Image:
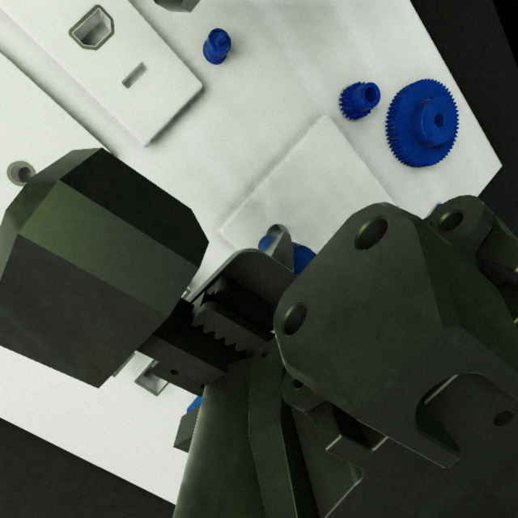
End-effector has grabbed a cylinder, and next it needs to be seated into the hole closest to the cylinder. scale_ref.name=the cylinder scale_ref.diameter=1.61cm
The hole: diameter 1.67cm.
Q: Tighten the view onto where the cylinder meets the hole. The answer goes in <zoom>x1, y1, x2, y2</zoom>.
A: <zoom>210, 210, 310, 310</zoom>
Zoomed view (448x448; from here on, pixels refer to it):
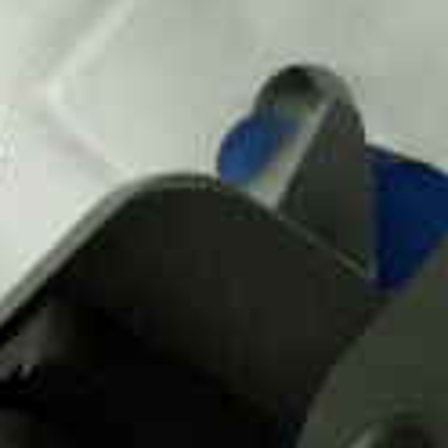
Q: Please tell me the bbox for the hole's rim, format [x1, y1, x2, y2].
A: [252, 64, 356, 177]
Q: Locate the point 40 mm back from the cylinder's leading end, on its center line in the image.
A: x=378, y=218
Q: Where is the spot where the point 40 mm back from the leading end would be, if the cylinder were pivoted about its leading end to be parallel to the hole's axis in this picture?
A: x=389, y=208
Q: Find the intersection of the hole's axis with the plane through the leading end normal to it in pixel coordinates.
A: x=317, y=124
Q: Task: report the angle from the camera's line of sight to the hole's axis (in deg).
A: 23.4°
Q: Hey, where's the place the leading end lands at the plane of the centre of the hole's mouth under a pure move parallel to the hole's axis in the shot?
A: x=257, y=161
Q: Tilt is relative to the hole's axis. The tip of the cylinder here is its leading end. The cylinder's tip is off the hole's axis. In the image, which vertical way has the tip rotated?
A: Up
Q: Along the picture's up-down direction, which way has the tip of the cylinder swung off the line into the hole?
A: Upward
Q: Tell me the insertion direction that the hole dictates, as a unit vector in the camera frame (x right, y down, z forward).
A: [-0.33, -0.16, 0.93]
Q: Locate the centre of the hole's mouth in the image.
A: x=305, y=121
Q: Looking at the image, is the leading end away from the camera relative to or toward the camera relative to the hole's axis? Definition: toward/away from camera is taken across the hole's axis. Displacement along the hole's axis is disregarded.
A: toward
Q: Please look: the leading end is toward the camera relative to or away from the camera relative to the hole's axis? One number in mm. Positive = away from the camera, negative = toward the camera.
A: -5
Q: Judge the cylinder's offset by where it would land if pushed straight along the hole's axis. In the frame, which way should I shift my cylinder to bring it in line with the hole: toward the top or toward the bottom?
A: top
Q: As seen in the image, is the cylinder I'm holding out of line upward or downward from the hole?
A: downward
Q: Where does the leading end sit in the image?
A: x=268, y=165
